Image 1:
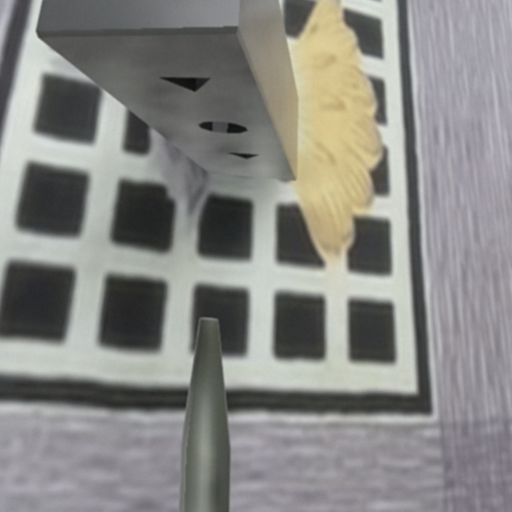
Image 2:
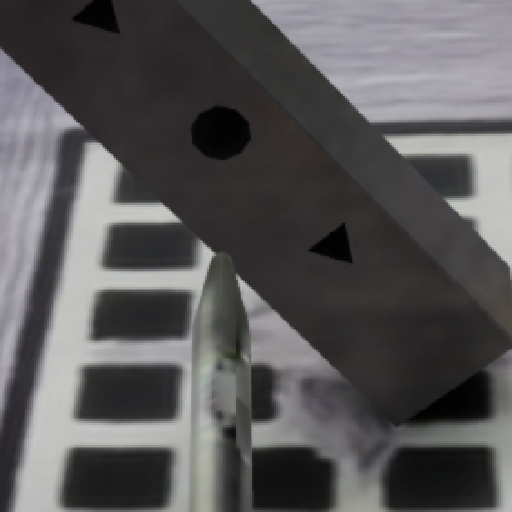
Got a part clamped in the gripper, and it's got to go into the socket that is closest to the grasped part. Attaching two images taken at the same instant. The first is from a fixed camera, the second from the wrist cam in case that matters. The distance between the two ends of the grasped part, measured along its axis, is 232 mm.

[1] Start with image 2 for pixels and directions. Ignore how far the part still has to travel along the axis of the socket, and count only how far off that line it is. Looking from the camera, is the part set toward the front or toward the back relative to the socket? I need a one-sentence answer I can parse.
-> It is set toward the back.
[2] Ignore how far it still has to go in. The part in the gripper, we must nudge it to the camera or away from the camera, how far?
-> To the camera, 2 mm.
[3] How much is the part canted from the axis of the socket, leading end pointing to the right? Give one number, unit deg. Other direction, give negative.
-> -2.1
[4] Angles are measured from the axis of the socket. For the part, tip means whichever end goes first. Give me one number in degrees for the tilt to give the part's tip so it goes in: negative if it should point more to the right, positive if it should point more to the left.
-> -2.1°
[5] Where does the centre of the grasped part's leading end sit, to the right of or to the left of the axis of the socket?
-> Right
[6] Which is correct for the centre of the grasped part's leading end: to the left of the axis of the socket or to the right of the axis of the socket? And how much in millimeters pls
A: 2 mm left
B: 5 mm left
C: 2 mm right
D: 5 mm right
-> C
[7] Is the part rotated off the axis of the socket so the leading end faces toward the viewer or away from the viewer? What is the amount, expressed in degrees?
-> Away, 0.5°
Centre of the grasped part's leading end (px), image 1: (209, 318)
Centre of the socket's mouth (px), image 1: (222, 127)
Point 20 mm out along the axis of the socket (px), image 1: (212, 271)
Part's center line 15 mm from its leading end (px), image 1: (204, 449)
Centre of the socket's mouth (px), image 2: (220, 133)
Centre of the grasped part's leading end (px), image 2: (221, 262)
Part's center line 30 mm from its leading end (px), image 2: (216, 410)
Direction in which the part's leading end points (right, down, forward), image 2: [0.08, -0.60, 0.79]
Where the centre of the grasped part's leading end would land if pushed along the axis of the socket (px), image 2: (233, 152)
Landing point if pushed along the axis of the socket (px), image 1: (222, 132)
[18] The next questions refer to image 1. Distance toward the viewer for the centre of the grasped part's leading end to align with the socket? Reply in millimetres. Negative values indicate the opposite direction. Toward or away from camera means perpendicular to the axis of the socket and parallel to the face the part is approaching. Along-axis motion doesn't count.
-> +3
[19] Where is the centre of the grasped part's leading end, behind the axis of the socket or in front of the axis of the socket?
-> Behind
